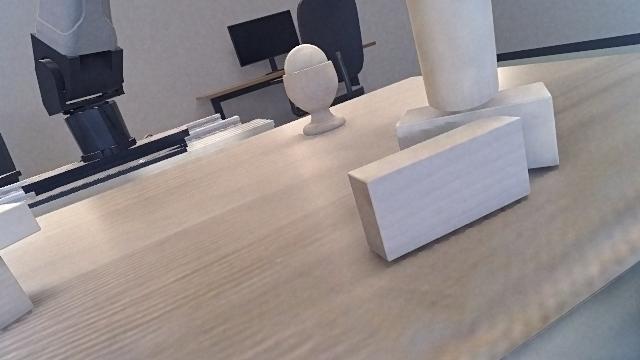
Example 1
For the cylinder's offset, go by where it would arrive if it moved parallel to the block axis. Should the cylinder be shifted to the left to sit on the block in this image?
No

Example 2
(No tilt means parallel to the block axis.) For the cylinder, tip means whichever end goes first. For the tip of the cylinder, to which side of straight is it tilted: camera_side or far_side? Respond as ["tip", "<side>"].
["tip", "far_side"]

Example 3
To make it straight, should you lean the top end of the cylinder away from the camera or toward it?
away
